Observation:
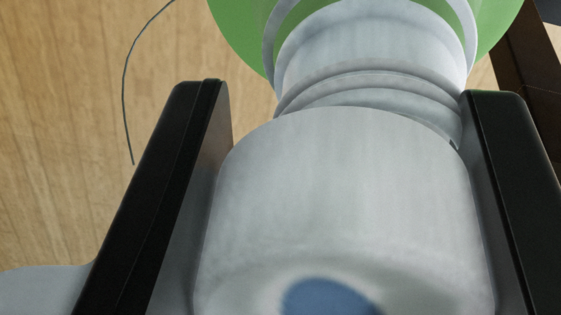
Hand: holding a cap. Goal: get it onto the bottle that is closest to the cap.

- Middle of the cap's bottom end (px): [340, 201]
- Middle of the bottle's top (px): [372, 175]
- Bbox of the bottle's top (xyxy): [273, 100, 477, 232]
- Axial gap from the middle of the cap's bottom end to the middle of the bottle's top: 5.7 mm
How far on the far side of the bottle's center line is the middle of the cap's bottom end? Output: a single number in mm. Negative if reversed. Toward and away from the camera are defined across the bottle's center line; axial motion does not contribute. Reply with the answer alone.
-2.0
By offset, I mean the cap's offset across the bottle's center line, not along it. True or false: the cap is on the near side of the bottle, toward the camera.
True
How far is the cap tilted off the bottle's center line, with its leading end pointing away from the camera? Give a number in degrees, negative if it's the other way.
3
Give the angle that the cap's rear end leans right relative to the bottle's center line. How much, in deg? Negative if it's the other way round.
0
